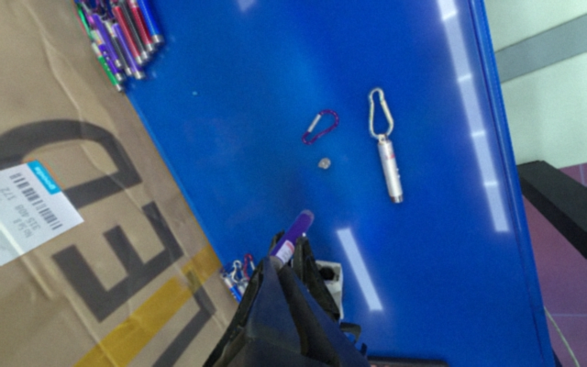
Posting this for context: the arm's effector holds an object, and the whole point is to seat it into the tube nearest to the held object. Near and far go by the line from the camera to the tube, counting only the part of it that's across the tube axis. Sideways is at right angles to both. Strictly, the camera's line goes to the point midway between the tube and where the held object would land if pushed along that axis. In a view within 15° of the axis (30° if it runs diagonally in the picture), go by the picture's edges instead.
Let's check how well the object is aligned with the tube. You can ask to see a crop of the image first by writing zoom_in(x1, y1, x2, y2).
zoom_in(220, 210, 320, 310)
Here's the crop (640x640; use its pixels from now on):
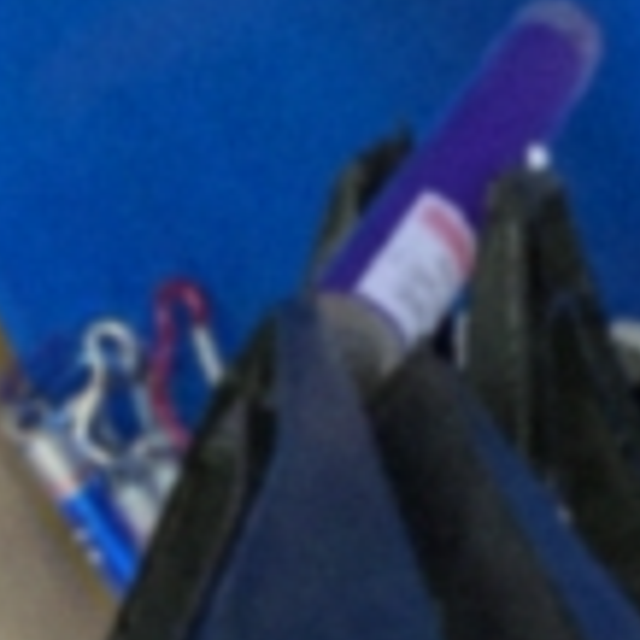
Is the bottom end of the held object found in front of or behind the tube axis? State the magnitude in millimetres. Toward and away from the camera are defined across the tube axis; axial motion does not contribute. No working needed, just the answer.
0.2 mm behind
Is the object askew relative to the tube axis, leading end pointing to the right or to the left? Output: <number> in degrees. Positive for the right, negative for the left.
-23.1
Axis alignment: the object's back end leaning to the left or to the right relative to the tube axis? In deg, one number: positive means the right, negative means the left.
23.1
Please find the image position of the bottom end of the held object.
(337, 357)
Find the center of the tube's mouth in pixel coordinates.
(349, 341)
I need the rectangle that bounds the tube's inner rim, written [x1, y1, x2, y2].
[301, 297, 398, 385]
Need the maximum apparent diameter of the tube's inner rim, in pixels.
109
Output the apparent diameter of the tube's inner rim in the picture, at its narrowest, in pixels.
72
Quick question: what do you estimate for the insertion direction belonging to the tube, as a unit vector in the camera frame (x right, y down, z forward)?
[0.38, -0.39, 0.84]
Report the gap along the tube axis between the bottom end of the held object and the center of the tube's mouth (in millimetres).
2.4
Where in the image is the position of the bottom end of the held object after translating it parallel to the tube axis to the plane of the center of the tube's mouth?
(348, 342)
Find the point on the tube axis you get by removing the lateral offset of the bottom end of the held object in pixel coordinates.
(338, 357)
